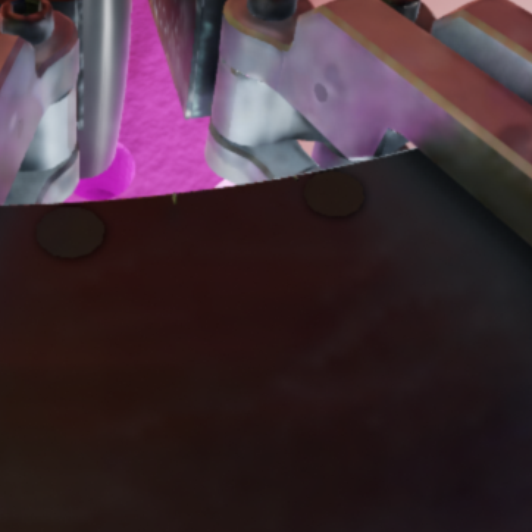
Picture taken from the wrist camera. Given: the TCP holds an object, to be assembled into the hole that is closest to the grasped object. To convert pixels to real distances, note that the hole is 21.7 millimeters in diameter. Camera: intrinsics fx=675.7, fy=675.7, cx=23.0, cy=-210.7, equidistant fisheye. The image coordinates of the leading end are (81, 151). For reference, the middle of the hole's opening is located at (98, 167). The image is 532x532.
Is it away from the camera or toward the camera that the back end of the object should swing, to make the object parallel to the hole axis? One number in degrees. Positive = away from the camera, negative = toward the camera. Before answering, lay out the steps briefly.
If it were straight, the object would be seen about 28° from end-on
It's seen about 28° from end-on
Its back end leans 28 - 28 = 0°
Final answer: 0

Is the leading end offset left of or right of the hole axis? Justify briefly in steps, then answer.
Leading end at (81, 151), hole at (98, 167)
Gap along the axis ≈ 3.5 mm
Pushed straight in, it lands at (81, 156)
Its miss has a component of 16.9 px left
Scale that way ≈ 3.4 px/mm
Offset = 16.9 / 3.4 = 5.0 mm
Final answer: left

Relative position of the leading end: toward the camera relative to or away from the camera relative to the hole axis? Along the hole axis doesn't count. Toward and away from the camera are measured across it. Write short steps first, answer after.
Leading end at (81, 151), hole at (98, 167)
Gap along the axis ≈ 3.5 mm
Pushed straight in, it lands at (81, 156)
Its miss has a component of 11.1 px away from the camera
Scale that way ≈ 2.89 px/mm
Offset = 11.1 / 2.89 = 3.8 mm
Final answer: away

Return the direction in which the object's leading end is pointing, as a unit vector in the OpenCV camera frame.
[0.05, 0.85, 0.52]
